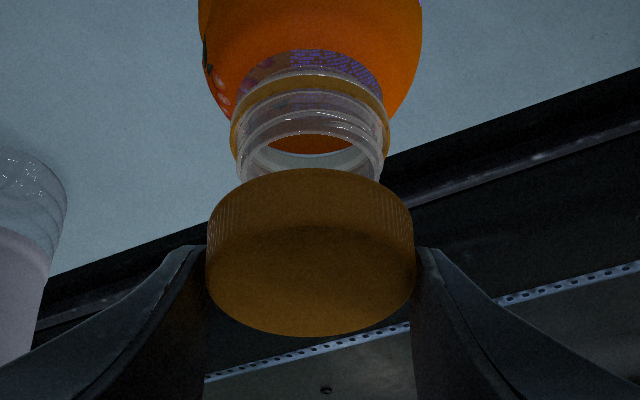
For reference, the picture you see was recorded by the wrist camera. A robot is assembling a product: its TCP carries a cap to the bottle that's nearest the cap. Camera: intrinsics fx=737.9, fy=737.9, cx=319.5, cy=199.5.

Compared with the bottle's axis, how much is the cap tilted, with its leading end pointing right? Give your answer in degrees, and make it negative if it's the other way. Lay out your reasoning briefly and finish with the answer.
Leading end at (310, 235)
10 mm back along its center line: (311, 279)
If it were straight, that would be at (310, 280)
The difference has a component of 0.6 px right
At about 5.38 px/mm, that's 0.6 / 5.38 = 0.1 mm
Its back end leans asin(0.1 / 10) = 1° that way, so its leading end points left
Answer: -1

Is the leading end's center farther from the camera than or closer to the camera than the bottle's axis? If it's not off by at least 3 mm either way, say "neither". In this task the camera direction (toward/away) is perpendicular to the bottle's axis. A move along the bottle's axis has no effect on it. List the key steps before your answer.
Leading end at (310, 235), bottle at (310, 178)
Gap along the axis ≈ 29.7 mm
Pushed straight on, it lands at (310, 124)
Its miss has a component of 53.9 px closer to the camera
Scale that way ≈ 2.89 px/mm
Offset = 53.9 / 2.89 = 18.7 mm
Answer: Closer

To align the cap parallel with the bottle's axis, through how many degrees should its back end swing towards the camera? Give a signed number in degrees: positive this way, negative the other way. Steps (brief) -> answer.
Leading end at (310, 235)
10 mm back along its center line: (311, 279)
If it were straight, that would be at (310, 280)
The difference has a component of 0.9 px closer to the camera
At about 2.83 px/mm, that's 0.9 / 2.83 = 0.3 mm
Its back end leans asin(0.3 / 10) = 2° that way, so its leading end points farther from the camera
Answer: -2

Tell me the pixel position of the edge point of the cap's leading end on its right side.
(412, 234)

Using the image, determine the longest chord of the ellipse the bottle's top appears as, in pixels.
140 px

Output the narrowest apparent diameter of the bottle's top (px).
88 px

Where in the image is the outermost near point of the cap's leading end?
(310, 167)

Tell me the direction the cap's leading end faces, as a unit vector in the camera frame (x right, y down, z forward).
[-0.02, -0.77, 0.64]

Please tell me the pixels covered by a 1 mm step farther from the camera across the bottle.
2.7

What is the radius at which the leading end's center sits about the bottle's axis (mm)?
18.7 mm
